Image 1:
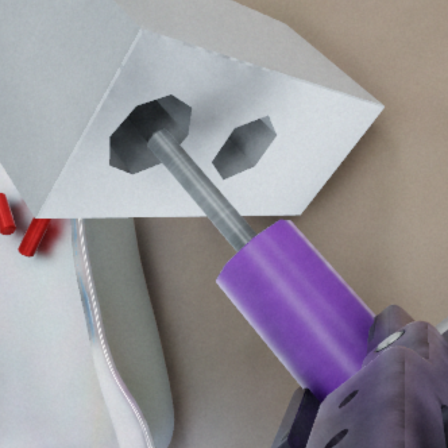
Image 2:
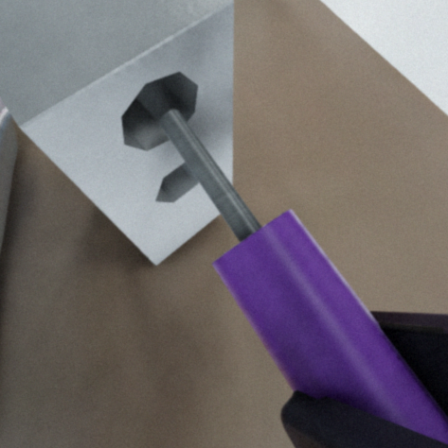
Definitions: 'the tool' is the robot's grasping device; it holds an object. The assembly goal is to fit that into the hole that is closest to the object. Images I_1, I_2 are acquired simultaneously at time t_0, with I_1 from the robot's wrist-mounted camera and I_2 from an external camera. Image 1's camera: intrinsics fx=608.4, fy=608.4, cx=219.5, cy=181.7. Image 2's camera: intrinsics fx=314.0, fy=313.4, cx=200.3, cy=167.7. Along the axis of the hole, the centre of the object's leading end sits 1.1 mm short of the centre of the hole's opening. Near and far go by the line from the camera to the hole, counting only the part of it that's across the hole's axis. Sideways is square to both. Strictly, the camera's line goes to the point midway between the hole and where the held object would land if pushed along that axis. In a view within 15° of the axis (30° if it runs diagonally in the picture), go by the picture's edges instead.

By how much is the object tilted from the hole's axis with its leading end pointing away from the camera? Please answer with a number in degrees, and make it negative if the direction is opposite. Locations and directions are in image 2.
-9
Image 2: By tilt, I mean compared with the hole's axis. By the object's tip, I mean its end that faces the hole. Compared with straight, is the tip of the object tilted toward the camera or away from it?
The tip is tilted 9° toward the camera.
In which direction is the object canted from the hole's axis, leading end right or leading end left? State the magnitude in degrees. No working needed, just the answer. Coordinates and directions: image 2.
Right, 9 degrees
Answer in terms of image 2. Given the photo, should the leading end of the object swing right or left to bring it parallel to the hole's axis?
Left
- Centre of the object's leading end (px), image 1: (155, 136)
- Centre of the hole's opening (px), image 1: (151, 136)
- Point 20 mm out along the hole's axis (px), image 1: (197, 191)
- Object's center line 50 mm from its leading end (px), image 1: (295, 298)
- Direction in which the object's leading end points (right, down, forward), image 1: [-0.63, -0.72, 0.29]
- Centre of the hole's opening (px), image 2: (161, 114)
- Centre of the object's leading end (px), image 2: (167, 115)
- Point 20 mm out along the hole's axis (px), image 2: (212, 165)
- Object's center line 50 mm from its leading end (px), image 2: (291, 291)
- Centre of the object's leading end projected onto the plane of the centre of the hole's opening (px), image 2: (164, 112)
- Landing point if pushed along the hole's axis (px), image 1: (153, 133)
